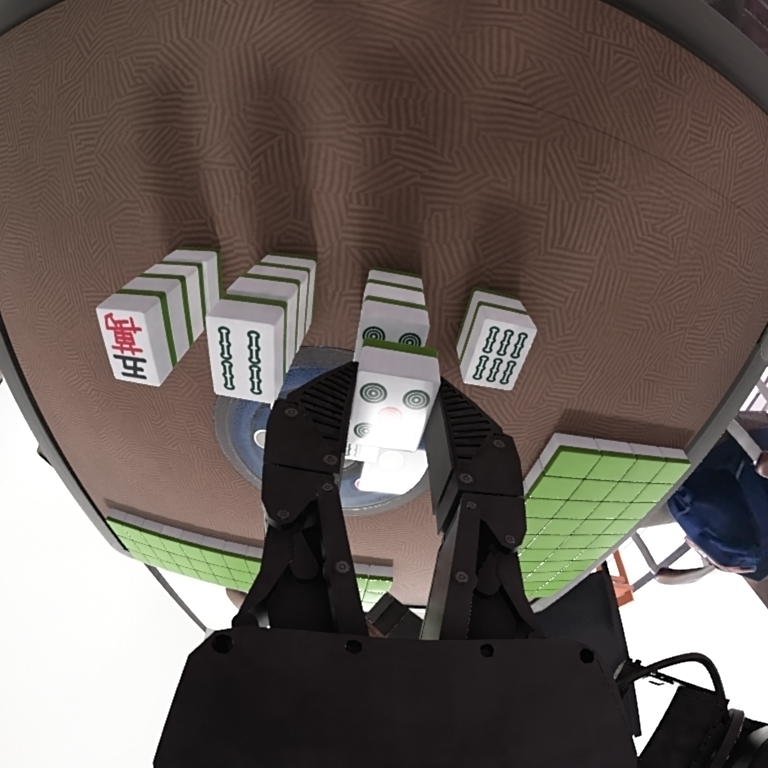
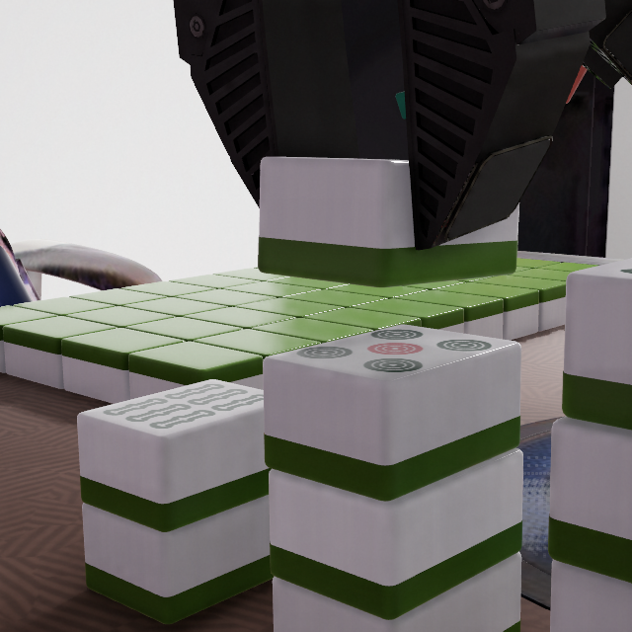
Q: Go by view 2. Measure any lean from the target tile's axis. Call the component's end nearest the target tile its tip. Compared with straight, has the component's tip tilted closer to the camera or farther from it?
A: Closer to the camera.

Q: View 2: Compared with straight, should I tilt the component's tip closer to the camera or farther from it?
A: Farther from the camera.

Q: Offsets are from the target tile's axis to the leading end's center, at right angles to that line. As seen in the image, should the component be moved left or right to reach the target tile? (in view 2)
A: Right

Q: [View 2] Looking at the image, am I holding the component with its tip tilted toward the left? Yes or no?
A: Yes

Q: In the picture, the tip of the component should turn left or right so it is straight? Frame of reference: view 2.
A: right

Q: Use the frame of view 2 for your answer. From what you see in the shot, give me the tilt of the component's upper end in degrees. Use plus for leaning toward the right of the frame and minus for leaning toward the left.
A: 2°

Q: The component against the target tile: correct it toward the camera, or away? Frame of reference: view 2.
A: toward the camera

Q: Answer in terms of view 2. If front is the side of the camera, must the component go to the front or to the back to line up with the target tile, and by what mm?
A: To the front, 3.9 mm.
